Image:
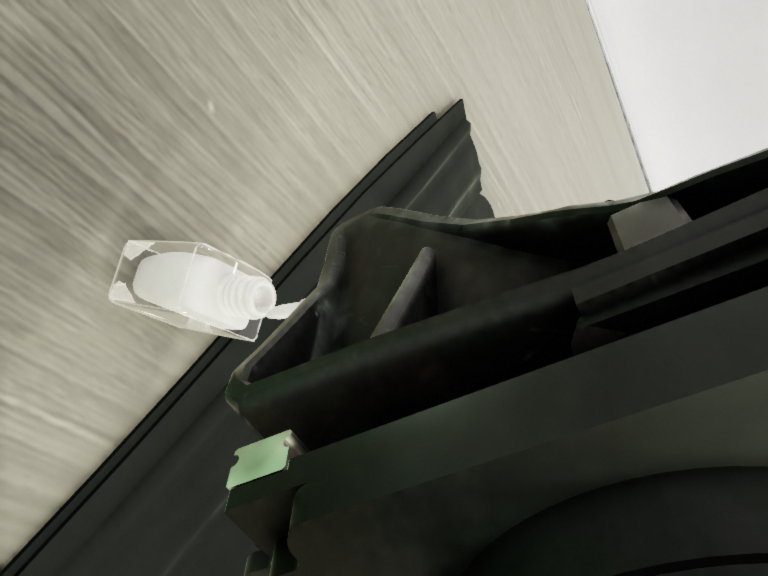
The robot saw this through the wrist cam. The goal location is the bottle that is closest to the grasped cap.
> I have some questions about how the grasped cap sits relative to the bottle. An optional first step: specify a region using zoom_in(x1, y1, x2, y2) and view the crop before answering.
zoom_in(220, 240, 330, 350)
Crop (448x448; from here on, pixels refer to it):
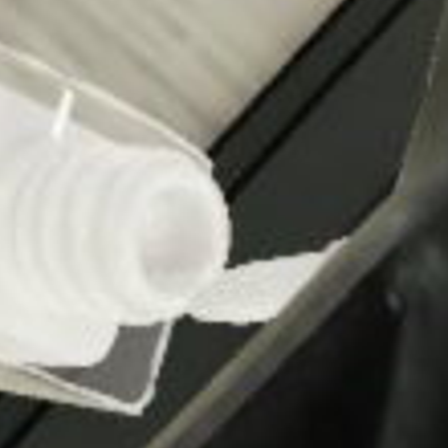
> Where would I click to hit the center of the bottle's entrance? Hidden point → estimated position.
(178, 240)
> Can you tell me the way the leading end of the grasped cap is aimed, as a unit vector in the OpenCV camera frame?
[-0.84, 0.18, 0.52]
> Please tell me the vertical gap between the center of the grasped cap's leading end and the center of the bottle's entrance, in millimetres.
4.3
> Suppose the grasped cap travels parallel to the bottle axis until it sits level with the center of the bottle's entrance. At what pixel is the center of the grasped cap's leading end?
(150, 297)
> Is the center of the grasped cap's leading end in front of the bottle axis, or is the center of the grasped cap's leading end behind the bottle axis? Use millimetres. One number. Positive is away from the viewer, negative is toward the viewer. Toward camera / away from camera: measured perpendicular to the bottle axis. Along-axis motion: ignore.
-1.9
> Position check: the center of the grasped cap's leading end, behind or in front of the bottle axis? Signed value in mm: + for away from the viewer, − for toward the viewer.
-1.9
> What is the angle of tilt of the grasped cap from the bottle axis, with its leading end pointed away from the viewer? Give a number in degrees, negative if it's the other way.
-1.2
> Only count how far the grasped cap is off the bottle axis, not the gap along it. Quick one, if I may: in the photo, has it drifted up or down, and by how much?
Down, 4.0 mm
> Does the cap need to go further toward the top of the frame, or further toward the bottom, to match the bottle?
Further toward the top
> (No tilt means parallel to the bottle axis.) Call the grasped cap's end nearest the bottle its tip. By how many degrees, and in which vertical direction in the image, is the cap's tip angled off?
15.0° down
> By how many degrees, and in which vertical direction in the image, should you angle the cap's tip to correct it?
15.0° up
